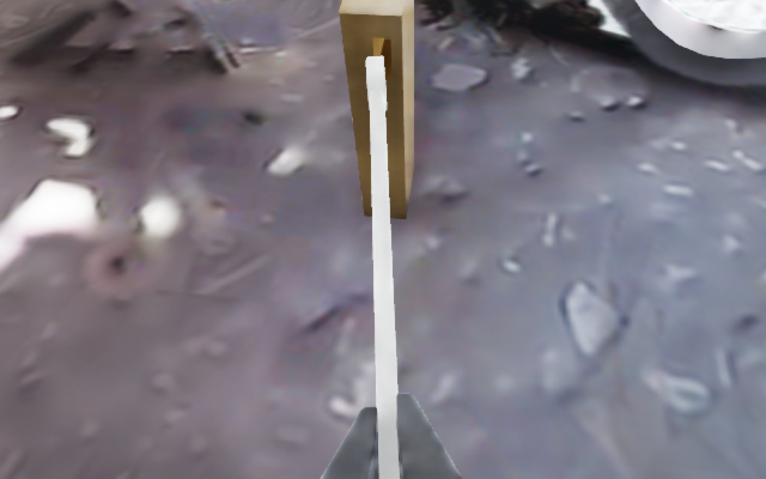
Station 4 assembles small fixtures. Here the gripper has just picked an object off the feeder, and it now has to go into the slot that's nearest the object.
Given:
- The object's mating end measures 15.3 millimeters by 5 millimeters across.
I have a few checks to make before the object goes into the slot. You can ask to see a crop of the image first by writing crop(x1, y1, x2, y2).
crop(220, 0, 490, 270)
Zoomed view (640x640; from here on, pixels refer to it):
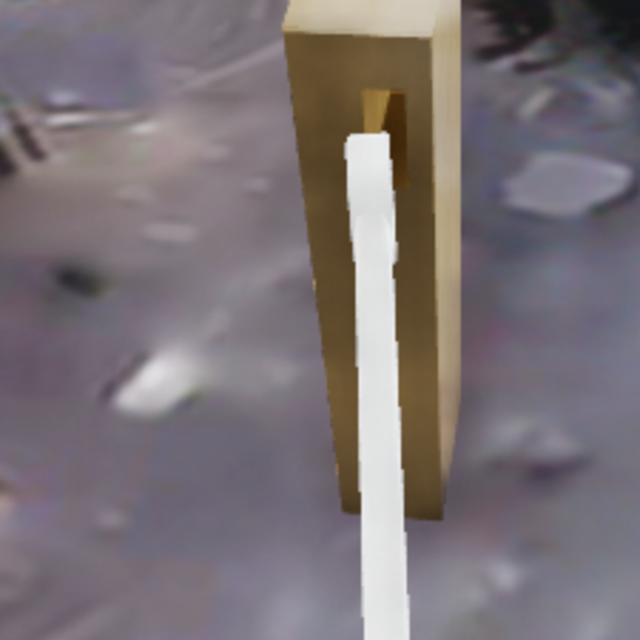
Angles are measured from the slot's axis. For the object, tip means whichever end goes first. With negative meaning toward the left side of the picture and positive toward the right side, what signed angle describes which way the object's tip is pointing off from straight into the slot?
-9°
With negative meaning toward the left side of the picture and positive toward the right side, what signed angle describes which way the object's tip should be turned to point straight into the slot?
+9°
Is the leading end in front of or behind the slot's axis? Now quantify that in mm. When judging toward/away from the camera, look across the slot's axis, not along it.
In front, 6 mm
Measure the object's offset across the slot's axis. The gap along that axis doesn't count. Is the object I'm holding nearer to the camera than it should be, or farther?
It's nearer than it should be.
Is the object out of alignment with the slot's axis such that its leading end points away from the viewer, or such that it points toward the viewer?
Away
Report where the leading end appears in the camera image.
(370, 159)
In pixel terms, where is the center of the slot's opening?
(386, 141)
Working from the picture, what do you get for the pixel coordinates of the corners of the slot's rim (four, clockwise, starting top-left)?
(361, 89), (404, 91), (408, 189), (368, 187)
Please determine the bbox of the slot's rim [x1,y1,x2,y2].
[361, 89, 408, 189]
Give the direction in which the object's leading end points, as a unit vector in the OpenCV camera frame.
[-0.03, -0.83, 0.56]
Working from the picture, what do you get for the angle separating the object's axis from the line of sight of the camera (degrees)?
39°
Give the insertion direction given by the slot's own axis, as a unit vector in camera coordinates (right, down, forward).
[0.14, -0.82, 0.55]
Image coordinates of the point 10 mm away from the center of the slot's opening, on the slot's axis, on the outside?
(375, 190)
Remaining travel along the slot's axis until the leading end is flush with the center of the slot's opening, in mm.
12 mm
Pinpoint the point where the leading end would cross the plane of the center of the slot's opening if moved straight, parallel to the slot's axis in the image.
(383, 101)
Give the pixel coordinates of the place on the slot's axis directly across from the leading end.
(373, 199)
